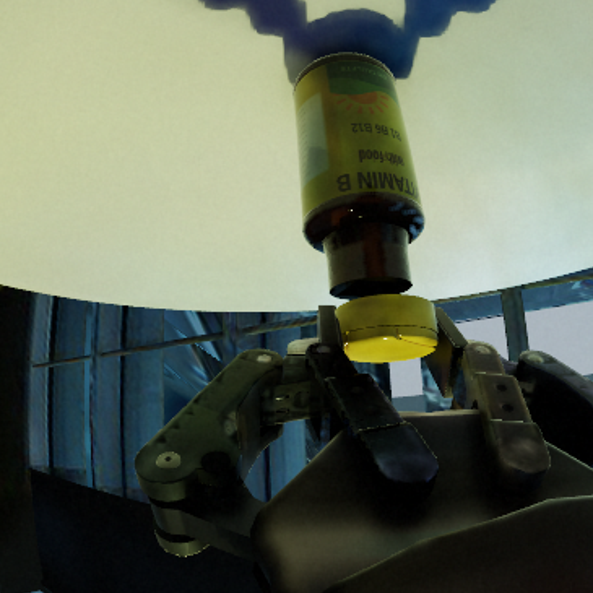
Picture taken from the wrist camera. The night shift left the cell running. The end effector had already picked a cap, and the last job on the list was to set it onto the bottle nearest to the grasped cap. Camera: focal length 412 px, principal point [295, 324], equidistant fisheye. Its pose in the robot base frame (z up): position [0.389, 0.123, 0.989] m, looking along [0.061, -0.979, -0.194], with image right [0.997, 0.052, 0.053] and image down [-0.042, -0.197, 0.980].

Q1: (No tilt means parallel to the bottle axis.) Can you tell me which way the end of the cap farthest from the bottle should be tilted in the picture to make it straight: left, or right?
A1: Right
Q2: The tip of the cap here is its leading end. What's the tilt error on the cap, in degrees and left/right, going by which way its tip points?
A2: 2° right
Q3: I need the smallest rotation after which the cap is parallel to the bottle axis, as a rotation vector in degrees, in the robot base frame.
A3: [5, 3, 0]
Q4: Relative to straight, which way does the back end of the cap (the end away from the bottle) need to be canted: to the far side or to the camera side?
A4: Far side
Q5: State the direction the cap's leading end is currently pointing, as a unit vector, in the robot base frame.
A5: [0.05, -0.08, -1.00]
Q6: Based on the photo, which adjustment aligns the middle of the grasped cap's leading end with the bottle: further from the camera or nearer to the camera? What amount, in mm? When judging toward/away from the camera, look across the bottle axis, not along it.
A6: Hard to tell from this view: somewhere between 14 mm nearer and 4 mm nearer. I'd look again from closer, or from another side.
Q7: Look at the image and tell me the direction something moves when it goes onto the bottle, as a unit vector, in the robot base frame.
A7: [0.00, 0.00, -1.00]
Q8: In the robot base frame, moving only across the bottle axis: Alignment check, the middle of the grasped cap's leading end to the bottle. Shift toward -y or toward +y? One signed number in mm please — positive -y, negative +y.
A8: -5
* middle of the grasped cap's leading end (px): [384, 311]
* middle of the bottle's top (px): [370, 289]
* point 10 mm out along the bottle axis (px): [373, 315]
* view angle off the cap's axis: 73°
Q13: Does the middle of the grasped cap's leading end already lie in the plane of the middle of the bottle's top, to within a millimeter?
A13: no
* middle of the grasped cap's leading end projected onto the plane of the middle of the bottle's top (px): [382, 292]
